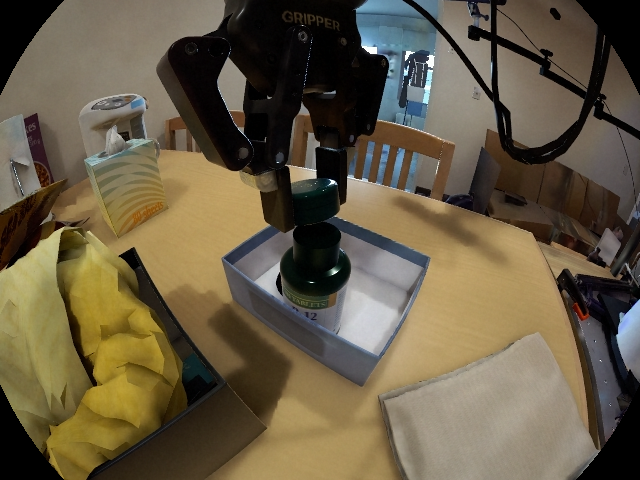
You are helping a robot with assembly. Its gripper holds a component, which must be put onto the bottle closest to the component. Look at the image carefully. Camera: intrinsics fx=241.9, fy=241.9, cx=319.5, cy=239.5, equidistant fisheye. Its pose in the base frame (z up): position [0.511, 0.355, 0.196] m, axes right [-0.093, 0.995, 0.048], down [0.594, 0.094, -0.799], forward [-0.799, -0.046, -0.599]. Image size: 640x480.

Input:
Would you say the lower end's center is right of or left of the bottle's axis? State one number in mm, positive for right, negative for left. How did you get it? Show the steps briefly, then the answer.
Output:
Lower end at (309, 213), bottle at (317, 233)
Gap along the axis ≈ 11.9 mm
Pushed straight on, it lands at (308, 228)
Its miss has a component of 8.4 px left
Scale that way ≈ 1.54 px/mm
Offset = 8.4 / 1.54 = 5.5 mm
Final answer: -5.5
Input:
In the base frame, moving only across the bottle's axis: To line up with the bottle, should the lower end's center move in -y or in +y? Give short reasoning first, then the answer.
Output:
Move right ≈ 5.5 mm, along [-0.10, 1.00, 0.00]
Move away from the camera ≈ -5.6 mm, along [-1.00, -0.10, 0.00]
y: 5.5 × 1.0 + -5.6 × -0.1 = 6.1 mm
Final answer: +y
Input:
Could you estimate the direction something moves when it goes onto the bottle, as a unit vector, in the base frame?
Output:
[0.00, 0.00, -1.00]
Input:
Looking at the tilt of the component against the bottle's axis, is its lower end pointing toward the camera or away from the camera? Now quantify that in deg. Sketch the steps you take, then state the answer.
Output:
Lower end at (309, 213)
10 mm back along its center line: (306, 198)
If it were straight, that would be at (309, 198)
The difference has a component of 1.3 px away from the camera
At about 0.74 px/mm, that's 1.3 / 0.74 = 1.8 mm
Its top leans asin(1.8 / 10) = 10° that way, so its lower end points toward the camera
Final answer: toward, 10 deg
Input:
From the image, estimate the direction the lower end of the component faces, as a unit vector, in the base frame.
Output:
[0.15, 0.21, -0.96]
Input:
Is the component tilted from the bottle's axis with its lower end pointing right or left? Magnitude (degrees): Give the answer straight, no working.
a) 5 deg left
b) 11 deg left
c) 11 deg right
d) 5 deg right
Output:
c
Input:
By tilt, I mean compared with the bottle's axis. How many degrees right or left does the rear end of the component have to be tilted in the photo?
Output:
11° right.
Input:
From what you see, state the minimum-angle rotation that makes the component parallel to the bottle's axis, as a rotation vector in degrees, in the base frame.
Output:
[-12, 9, 0]
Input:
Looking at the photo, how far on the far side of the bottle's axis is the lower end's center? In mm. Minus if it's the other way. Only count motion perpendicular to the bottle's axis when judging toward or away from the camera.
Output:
5.6
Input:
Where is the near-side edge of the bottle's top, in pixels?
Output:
(316, 249)
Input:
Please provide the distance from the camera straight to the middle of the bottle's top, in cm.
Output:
15.5 cm
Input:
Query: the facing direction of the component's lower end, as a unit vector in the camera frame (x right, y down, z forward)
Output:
[0.15, 0.88, 0.44]
